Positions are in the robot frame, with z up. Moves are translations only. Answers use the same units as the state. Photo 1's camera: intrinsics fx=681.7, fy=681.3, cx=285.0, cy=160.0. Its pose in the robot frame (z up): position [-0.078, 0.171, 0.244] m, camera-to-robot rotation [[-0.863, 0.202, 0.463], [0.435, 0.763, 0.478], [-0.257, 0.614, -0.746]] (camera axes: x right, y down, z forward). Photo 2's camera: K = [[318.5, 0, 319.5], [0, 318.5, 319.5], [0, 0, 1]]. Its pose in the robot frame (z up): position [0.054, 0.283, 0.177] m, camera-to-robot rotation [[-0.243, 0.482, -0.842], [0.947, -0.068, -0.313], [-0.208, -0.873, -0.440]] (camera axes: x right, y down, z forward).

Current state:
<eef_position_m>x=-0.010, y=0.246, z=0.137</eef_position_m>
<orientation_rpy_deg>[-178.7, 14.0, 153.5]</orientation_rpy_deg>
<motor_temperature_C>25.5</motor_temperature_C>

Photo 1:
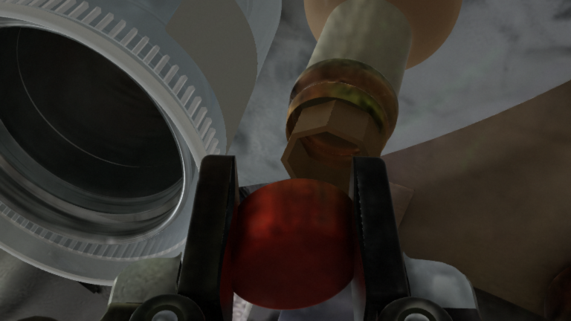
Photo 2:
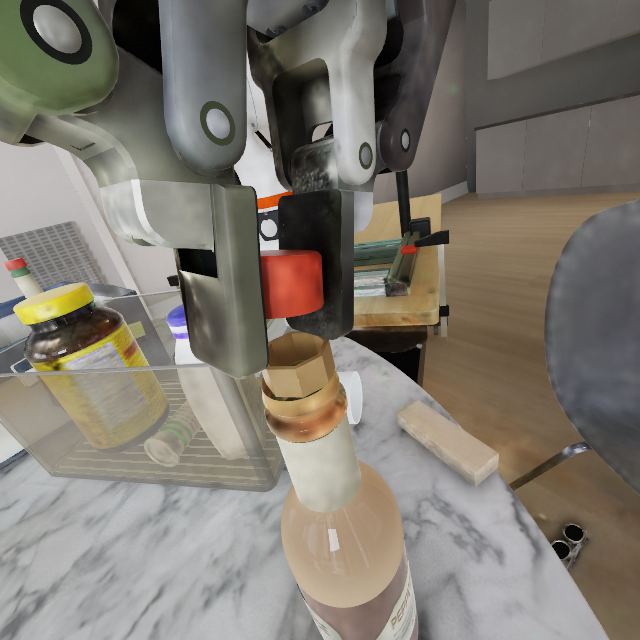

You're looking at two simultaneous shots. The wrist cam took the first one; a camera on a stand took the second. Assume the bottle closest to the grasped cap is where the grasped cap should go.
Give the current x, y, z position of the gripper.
x=-0.010, y=0.246, z=0.137

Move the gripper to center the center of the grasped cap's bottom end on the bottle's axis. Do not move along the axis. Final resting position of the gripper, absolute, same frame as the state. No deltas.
x=-0.015, y=0.245, z=0.137
